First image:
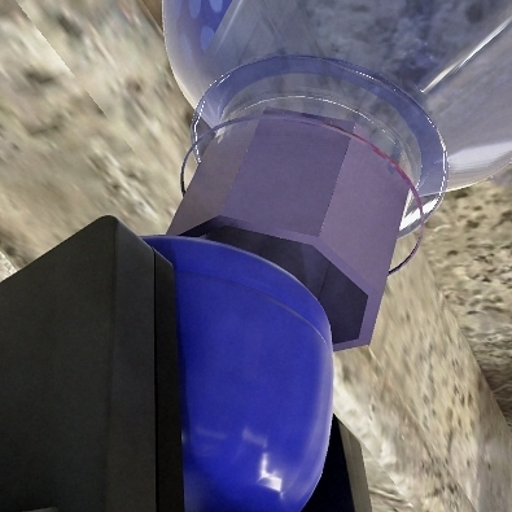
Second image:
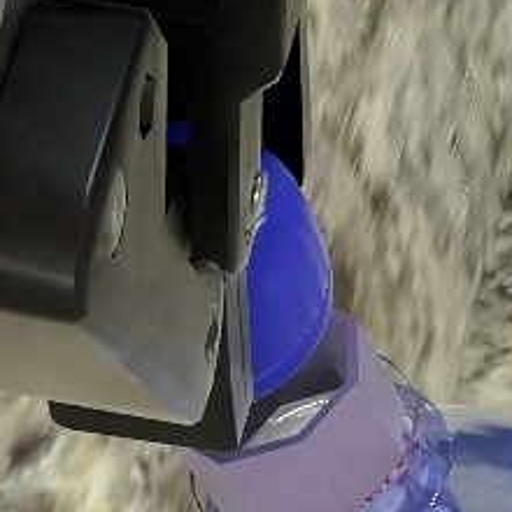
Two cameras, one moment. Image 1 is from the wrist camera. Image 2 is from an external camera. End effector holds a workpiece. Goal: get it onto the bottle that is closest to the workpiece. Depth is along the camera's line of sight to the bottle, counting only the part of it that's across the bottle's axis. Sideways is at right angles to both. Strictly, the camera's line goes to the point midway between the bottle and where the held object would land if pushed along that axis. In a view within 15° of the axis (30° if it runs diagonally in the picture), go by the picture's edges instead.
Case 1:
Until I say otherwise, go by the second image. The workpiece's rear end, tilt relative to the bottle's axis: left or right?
Right
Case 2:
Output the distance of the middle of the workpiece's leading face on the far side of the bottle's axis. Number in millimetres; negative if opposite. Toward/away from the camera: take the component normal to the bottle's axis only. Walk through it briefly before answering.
The second image: leading end at (209, 314), bottle at (261, 375)
The first image: leading end at (188, 317), bottle at (267, 294)
Let g be the gap along the axis, d the offset away from the second image's camera, and s the offset to the right in the second image
s ≈ -1.3 mm
In the second image it looks 9.5 mm out along the axis: 0.75 g + 0.67 d = 9.5
In the first image it looks -7.3 mm across the axis (right is positive): -0.98 d + 0.21 s = -7.3
Solving: g = 6.3 mm, d = 7.2 mm
Answer: 7.2
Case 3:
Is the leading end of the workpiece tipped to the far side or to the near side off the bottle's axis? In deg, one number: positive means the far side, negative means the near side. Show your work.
If it were straight, the workpiece would be seen about 50° from end-on
It's seen about 40° from end-on
Its rear end leans 50 - 40 = 10° to the near side, so its leading end points to the far side
Answer: 10
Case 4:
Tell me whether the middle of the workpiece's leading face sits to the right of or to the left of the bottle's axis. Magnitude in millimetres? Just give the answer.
Left, 1.3 mm
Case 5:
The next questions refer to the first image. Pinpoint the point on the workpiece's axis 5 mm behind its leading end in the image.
(181, 357)
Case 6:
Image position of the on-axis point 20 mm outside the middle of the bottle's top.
(210, 455)
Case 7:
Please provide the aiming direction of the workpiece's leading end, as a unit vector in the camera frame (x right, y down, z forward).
[0.14, -0.83, 0.54]
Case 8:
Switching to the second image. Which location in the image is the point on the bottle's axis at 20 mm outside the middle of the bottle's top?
(191, 263)
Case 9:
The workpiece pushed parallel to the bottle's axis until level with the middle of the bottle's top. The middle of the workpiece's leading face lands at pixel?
(231, 348)
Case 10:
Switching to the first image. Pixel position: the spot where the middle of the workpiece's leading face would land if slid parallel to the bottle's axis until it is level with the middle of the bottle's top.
(206, 272)
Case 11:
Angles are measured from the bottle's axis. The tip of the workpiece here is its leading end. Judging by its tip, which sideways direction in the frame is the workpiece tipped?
Left
